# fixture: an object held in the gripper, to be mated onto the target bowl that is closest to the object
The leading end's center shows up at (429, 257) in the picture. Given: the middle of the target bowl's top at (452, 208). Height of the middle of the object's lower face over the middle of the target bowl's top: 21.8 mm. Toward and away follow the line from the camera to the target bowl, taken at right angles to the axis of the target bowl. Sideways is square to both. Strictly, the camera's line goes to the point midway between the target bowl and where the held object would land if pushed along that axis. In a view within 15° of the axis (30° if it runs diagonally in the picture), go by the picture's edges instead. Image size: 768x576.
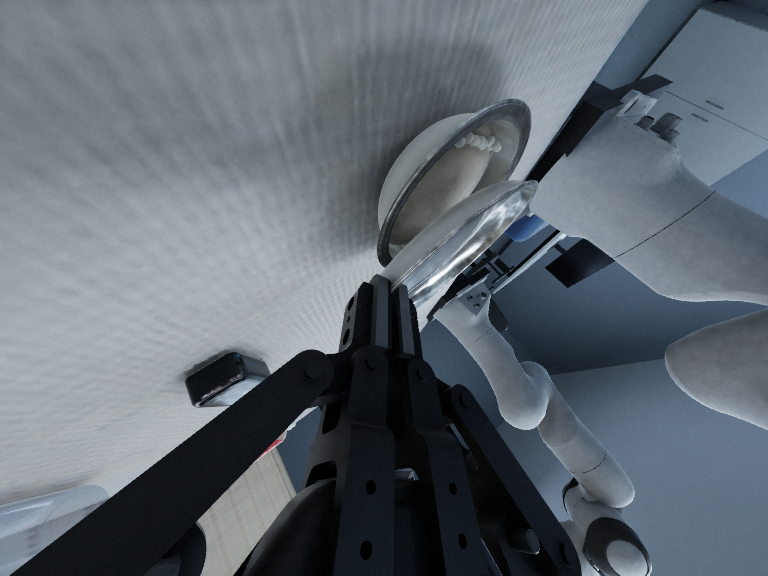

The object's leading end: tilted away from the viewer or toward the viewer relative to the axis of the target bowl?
toward
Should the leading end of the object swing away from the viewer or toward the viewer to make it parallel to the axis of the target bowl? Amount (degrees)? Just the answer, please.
5° away
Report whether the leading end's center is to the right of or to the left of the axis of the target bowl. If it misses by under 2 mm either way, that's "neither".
left
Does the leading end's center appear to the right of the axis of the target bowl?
no
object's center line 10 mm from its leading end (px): (438, 267)
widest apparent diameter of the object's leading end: 177 px
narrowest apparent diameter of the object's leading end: 41 px
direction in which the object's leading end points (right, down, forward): [-0.61, -0.75, 0.25]
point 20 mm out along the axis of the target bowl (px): (471, 225)
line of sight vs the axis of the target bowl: 68°
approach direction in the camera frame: [-0.58, -0.75, 0.33]
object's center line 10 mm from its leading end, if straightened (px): (438, 267)
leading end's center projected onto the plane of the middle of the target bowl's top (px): (410, 236)
